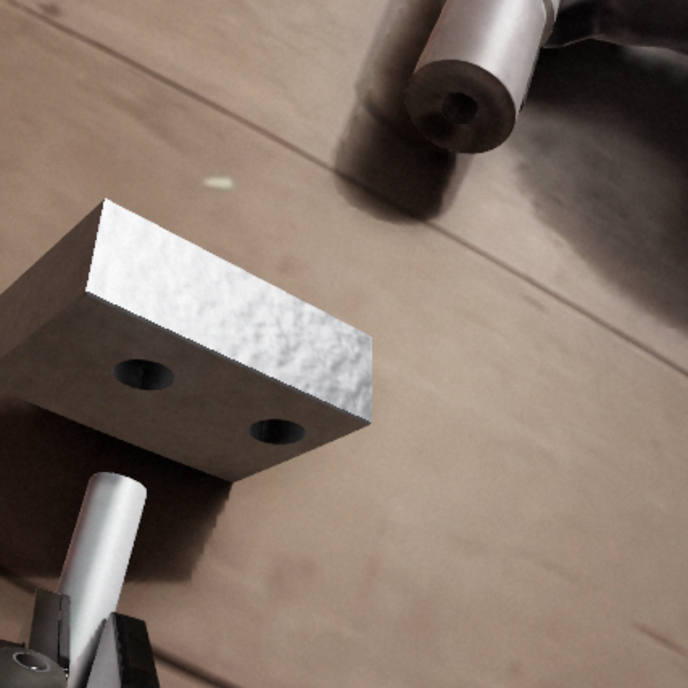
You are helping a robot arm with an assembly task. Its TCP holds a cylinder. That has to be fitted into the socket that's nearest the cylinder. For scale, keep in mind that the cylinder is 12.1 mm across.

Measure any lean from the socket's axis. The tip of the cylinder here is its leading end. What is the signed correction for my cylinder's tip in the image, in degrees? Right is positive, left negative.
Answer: -6°
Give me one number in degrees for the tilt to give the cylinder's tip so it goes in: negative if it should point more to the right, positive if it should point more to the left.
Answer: +6°
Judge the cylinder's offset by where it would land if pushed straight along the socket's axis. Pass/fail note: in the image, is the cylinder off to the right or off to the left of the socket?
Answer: Off to the left
